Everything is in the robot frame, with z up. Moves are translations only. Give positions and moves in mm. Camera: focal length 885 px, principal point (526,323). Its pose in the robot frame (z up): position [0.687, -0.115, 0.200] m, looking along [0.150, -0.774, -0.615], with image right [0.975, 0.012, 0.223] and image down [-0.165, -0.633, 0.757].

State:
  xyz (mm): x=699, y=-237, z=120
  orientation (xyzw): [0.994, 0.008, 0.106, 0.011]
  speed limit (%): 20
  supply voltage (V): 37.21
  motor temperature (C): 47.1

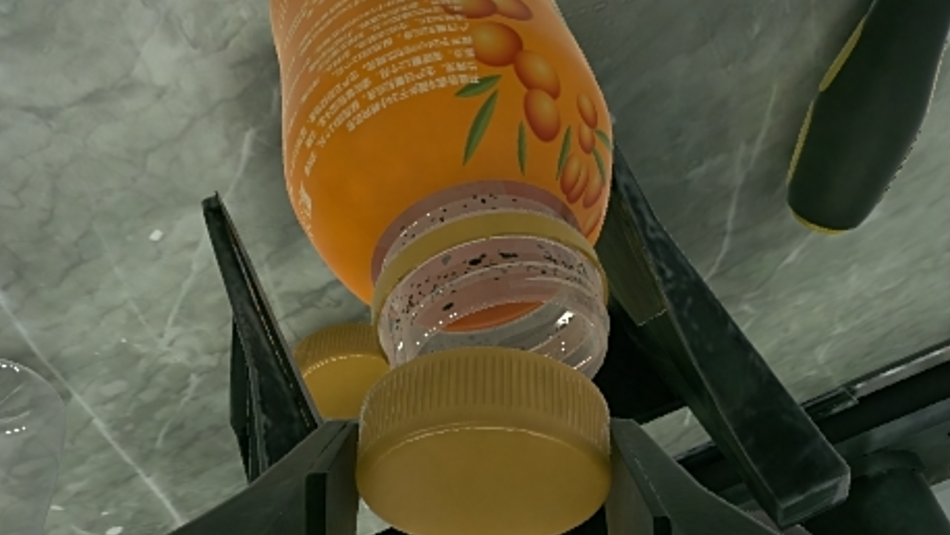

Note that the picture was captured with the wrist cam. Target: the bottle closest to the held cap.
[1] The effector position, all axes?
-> x=699, y=-237, z=120
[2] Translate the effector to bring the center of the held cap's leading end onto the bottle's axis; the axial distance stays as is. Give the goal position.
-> x=704, y=-230, z=120
